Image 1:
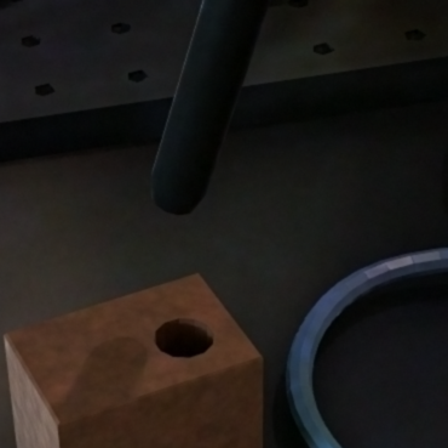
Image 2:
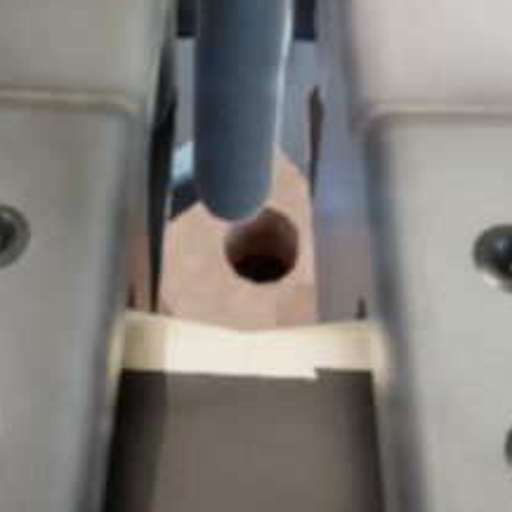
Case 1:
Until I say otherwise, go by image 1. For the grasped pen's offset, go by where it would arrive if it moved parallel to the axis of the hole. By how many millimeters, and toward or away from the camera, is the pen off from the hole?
4.6 mm away from the camera.
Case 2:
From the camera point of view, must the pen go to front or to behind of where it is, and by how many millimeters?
To front, 4.6 mm
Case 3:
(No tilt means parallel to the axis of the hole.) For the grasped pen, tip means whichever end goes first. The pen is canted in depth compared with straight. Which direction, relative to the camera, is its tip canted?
Away from the camera
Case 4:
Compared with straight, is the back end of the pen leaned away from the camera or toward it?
Toward the camera
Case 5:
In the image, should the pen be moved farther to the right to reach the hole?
Yes
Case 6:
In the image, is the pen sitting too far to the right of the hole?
No
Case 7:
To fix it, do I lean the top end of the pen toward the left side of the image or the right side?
Left side
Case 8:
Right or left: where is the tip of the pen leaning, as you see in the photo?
left
